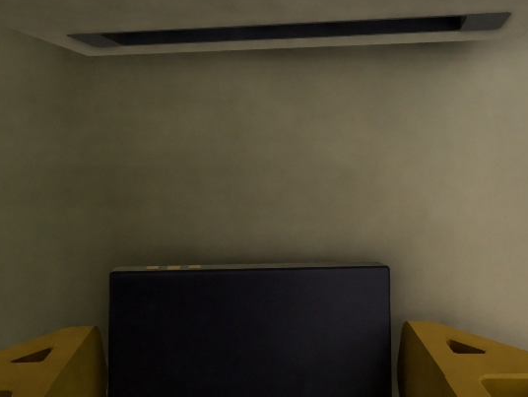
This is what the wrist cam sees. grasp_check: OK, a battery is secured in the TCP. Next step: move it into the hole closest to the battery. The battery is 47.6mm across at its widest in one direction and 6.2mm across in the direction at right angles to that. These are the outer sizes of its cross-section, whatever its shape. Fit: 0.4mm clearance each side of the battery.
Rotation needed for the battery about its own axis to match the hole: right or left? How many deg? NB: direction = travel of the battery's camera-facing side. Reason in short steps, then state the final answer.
Across its leading end, its midline runs from x=111, y=268 to x=385, y=262
Matched to the hole, that would run from x=126, y=261 to x=393, y=269
So it's rolled about 19° right
Answer: Left, 19°
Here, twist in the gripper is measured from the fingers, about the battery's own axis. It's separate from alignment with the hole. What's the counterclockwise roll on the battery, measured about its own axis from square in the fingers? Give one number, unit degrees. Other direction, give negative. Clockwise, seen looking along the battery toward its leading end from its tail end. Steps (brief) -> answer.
Across its leading end, its midline runs from x=111, y=268 to x=385, y=262
Square in the fingers, that would run from x=114, y=266 to x=388, y=264
So it's rolled about 5° clockwise
Answer: -5
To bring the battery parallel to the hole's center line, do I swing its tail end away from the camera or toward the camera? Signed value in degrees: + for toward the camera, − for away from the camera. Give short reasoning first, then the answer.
If it were straight, the battery would be seen about 101° from end-on
It's seen about 98° from end-on
Its tail end leans 101 - 98 = 3° toward the camera, so its leading end points away from the camera
Answer: -3
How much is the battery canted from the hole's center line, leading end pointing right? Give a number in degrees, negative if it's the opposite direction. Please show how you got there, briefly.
Leading end at x=252, y=265
20 mm back along its center line: x=252, y=382
If it were straight, that would be at x=251, y=380
The difference has a component of 1.1 px right
At about 5.8 px/mm, that's 1.1 / 5.8 = 0.2 mm
Its tail end leans asin(0.2 / 20) = 1° that way, so its leading end points left
Answer: -1
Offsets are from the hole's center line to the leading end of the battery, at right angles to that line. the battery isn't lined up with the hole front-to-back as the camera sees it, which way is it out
back, away from the camera
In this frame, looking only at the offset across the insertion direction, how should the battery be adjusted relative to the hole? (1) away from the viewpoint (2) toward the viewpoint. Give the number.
2
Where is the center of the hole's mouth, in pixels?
x=274, y=32
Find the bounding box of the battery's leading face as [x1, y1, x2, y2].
[108, 260, 391, 271]
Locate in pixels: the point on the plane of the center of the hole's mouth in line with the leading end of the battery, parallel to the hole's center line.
x=254, y=61
